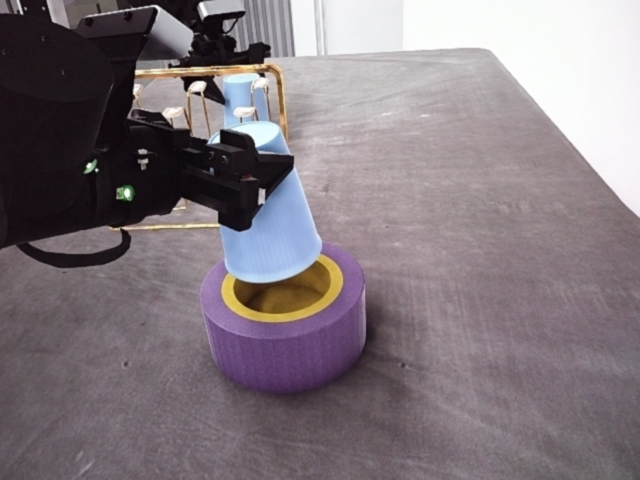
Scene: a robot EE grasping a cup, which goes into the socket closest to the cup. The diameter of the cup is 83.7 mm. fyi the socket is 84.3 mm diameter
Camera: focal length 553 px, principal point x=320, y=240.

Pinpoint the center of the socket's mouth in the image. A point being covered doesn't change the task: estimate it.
x=282, y=281

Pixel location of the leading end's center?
x=273, y=252

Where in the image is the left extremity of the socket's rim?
x=233, y=288

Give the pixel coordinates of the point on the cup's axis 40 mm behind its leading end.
x=263, y=212

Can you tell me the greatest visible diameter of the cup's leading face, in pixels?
99 px

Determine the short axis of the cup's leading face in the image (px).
55 px

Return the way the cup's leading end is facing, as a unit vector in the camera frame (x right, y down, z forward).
[0.16, 0.82, 0.55]

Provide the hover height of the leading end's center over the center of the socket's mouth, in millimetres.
25.1 mm

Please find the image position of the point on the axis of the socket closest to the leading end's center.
x=279, y=257

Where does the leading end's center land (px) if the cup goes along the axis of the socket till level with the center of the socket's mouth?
x=276, y=276

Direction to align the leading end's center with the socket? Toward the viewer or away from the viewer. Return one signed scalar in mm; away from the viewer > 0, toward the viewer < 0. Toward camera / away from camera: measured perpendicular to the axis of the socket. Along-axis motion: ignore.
-9.5

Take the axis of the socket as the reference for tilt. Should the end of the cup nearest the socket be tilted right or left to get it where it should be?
left

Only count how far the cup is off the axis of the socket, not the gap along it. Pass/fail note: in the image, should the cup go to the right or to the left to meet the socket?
To the right

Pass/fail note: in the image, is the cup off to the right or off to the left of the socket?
Off to the left
